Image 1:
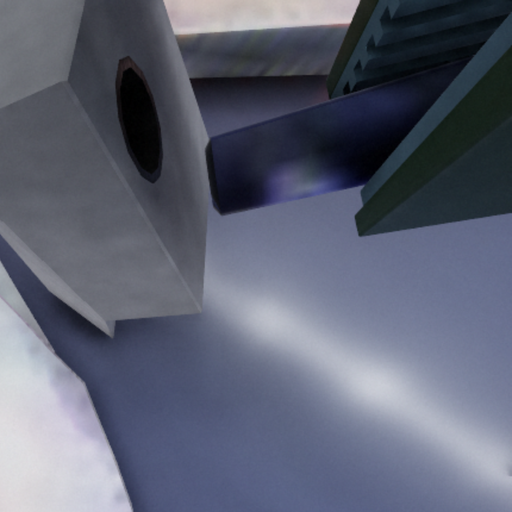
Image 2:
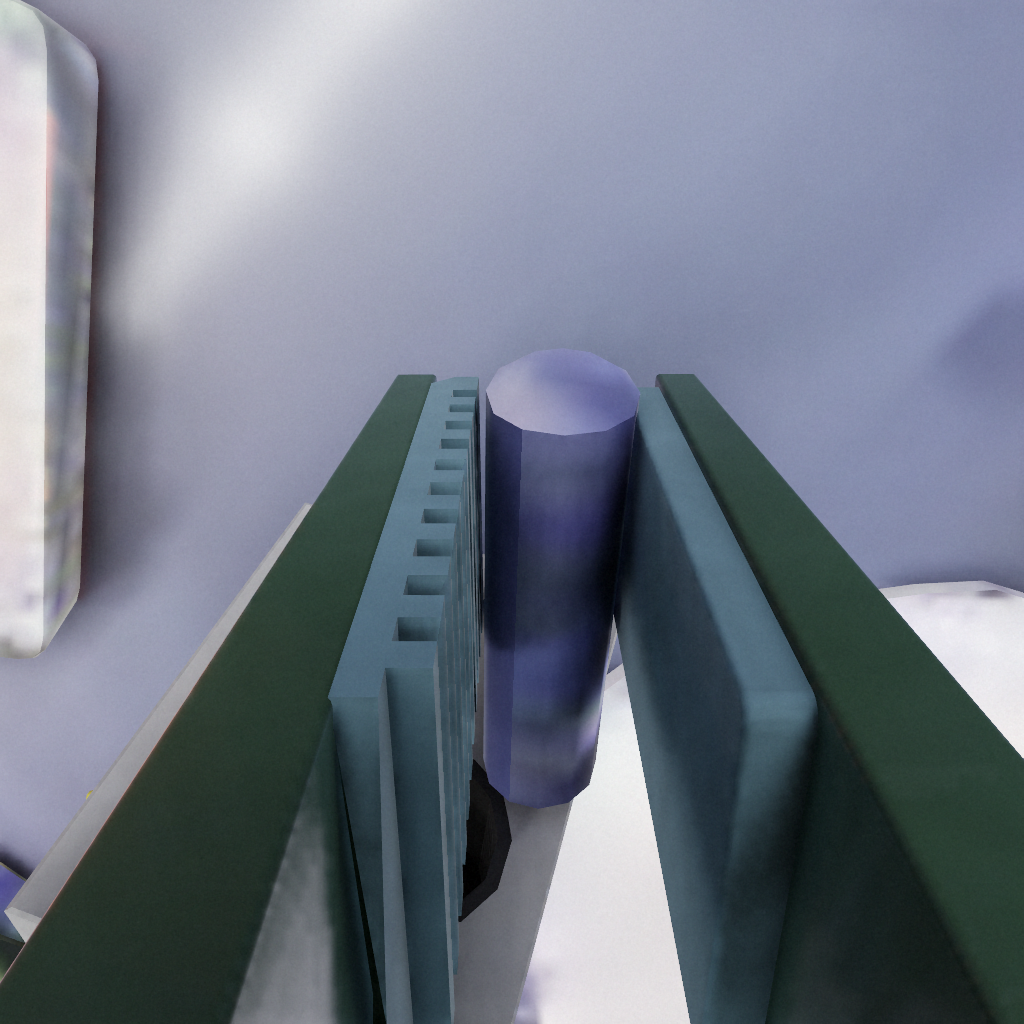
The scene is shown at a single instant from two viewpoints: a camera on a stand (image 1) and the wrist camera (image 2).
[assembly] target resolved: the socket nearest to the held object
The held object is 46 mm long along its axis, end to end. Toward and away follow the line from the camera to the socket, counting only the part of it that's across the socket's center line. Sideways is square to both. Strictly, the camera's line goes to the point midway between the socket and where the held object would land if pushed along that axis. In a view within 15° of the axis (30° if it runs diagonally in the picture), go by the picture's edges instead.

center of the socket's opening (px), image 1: [141, 123]
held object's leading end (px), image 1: [209, 179]
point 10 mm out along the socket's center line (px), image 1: [200, 103]
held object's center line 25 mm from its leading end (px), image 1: [394, 131]
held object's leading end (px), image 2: [539, 765]
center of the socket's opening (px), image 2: [424, 831]
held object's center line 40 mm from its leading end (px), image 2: [555, 444]
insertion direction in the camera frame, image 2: [-0.11, 0.73, 0.67]
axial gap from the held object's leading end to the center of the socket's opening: 10 mm
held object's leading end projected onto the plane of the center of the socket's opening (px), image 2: [527, 813]
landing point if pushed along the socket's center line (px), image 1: [148, 194]
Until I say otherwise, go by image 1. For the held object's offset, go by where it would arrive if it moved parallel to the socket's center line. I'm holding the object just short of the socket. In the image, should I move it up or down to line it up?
up
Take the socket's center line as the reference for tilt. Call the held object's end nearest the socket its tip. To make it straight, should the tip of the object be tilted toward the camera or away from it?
The tip should be tilted 10° away from the camera.
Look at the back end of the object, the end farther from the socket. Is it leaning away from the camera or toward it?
Away
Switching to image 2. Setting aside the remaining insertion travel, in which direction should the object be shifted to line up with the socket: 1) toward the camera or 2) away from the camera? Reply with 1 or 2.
1
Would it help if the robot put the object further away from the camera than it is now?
No
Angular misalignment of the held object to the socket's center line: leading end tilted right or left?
right
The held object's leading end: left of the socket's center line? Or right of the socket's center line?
right
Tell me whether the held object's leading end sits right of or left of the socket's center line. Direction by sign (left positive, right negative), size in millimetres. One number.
-11
